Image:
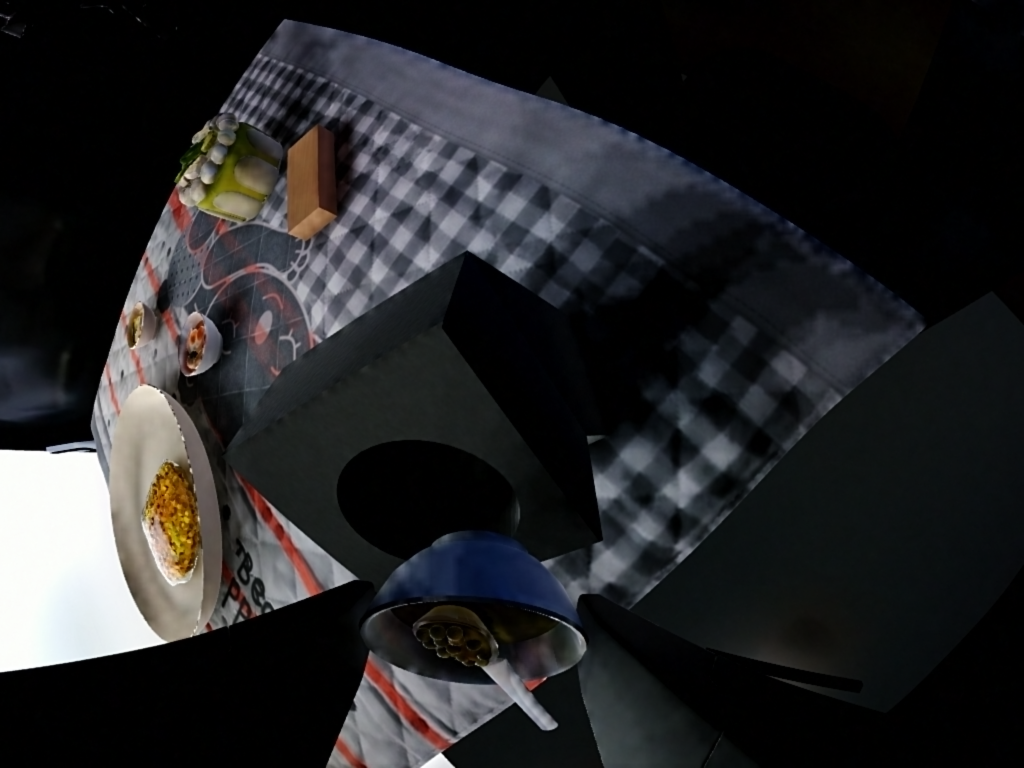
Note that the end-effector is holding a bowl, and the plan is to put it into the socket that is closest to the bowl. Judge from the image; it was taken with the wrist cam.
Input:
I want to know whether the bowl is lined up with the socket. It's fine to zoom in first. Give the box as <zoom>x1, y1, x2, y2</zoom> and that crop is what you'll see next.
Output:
<zoom>220, 198, 790, 768</zoom>
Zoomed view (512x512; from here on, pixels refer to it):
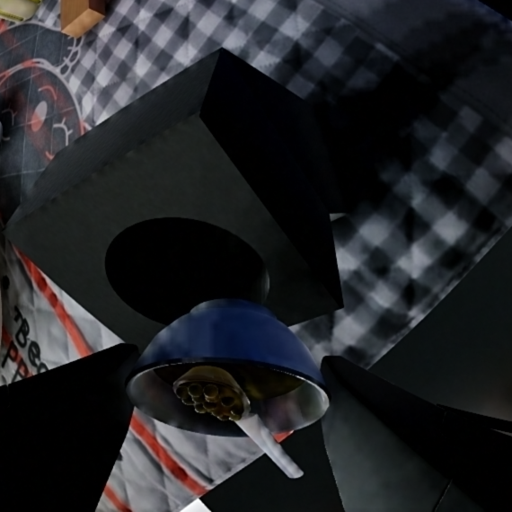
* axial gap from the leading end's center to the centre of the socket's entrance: 12.7 mm
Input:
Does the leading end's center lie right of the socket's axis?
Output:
yes
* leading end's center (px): (232, 324)
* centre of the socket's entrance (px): (185, 281)
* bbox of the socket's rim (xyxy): [104, 217, 269, 330]
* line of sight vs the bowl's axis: 58°
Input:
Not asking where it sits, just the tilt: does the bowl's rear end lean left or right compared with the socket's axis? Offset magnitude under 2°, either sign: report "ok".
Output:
ok
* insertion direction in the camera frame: [0.02, -0.55, 0.84]
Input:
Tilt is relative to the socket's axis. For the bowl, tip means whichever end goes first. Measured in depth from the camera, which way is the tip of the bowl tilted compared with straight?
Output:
Toward the camera
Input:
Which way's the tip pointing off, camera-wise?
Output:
Toward the camera.
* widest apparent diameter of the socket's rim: 167 px
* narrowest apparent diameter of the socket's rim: 109 px
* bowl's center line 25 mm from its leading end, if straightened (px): (224, 426)
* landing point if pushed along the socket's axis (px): (235, 283)
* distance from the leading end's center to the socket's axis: 12.5 mm
